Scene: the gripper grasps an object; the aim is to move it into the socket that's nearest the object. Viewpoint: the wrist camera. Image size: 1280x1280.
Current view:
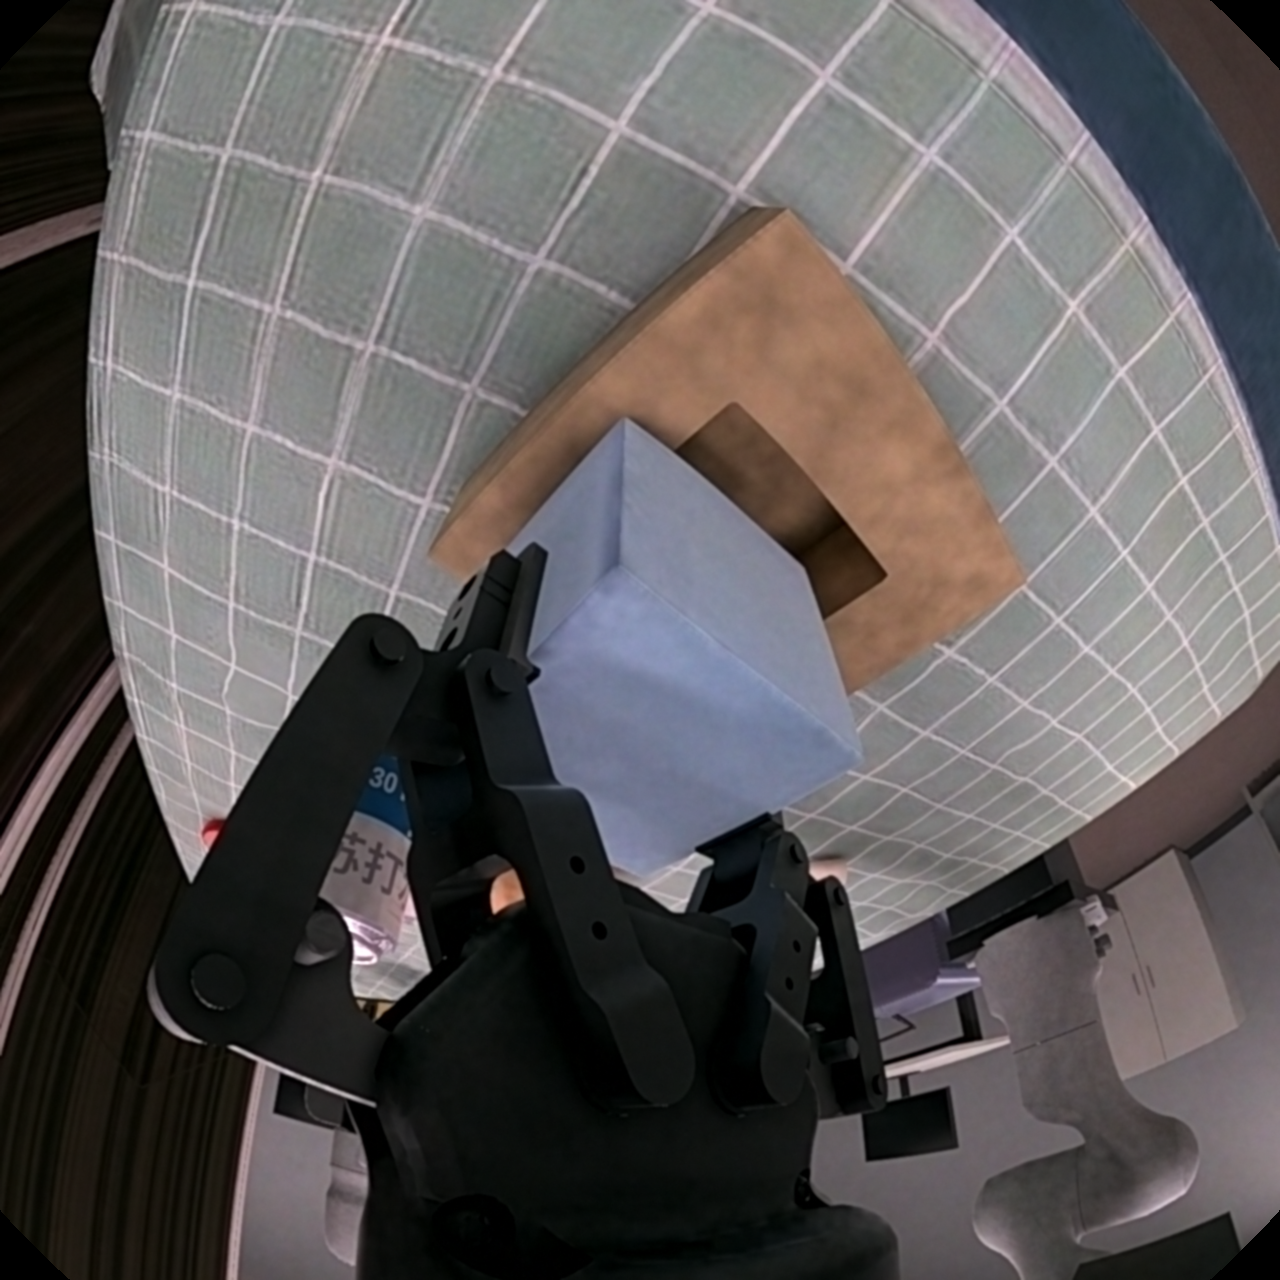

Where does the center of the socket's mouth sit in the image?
(717,574)

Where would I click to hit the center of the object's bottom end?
(634,577)

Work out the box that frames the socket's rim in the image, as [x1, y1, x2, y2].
[532, 396, 889, 699]

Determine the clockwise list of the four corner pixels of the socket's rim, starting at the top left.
(532,575), (738,396), (889,576), (700,699)

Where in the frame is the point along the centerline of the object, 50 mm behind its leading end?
(635,707)

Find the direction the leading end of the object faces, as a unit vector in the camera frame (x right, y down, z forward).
[-0.01, -0.66, 0.75]

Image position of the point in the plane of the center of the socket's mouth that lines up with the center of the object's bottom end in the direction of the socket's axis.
(634,575)

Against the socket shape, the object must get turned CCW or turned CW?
CW

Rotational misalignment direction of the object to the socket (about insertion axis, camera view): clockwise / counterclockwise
counterclockwise

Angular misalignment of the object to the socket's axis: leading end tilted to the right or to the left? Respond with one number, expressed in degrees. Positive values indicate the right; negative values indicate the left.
-1

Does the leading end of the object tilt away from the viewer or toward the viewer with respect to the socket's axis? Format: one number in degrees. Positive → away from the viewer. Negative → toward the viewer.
1
